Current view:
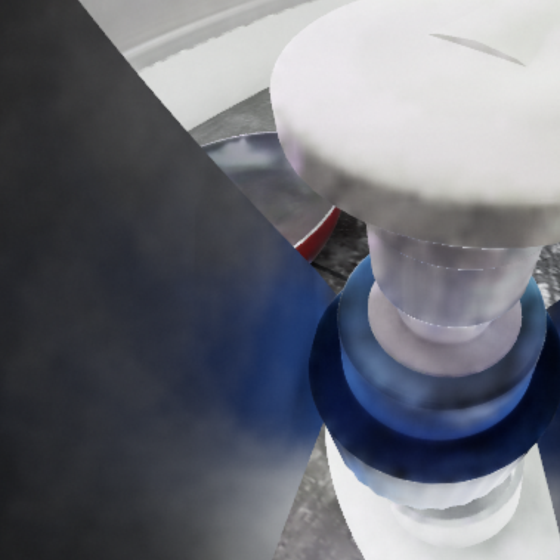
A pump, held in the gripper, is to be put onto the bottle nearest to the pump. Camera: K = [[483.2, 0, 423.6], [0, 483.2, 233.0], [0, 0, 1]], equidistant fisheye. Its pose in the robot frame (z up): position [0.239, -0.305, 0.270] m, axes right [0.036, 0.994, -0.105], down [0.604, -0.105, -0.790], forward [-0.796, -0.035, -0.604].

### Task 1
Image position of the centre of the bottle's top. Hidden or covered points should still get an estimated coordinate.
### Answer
(449, 458)
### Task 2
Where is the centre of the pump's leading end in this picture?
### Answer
(431, 413)
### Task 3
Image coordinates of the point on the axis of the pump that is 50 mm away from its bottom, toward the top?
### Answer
(465, 153)
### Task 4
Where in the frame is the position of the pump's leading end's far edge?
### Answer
(420, 327)
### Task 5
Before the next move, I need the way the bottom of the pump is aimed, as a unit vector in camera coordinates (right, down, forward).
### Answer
[-0.03, 0.65, 0.76]
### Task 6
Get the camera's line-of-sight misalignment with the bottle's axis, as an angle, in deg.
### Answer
26°
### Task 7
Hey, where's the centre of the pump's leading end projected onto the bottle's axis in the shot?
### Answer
(443, 414)
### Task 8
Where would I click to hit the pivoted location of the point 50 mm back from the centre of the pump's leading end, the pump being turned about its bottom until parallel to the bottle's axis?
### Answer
(375, 88)
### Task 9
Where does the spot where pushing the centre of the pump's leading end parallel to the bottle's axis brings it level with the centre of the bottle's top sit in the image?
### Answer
(439, 457)
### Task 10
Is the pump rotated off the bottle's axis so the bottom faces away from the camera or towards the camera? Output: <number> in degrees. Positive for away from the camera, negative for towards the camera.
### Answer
13
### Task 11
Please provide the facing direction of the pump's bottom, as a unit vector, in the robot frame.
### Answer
[-0.21, -0.13, -0.97]
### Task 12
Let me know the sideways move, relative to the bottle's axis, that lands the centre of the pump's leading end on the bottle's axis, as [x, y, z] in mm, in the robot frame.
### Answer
[0.4, 1.7, 0.0]
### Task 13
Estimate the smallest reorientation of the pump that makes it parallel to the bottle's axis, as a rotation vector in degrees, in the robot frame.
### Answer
[7, -12, 0]
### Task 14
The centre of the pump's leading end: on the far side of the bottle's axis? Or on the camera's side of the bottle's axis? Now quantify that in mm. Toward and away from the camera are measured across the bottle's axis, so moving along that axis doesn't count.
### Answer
far side, 0.6 mm
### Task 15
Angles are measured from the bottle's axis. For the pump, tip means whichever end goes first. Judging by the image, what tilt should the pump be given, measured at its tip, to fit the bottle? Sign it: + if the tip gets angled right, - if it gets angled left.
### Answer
6°
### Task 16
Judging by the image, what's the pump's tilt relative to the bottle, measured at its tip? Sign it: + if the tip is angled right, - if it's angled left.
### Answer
-6°
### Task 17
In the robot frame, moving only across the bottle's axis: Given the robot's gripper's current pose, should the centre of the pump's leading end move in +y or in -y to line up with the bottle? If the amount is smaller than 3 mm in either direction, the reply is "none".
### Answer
none
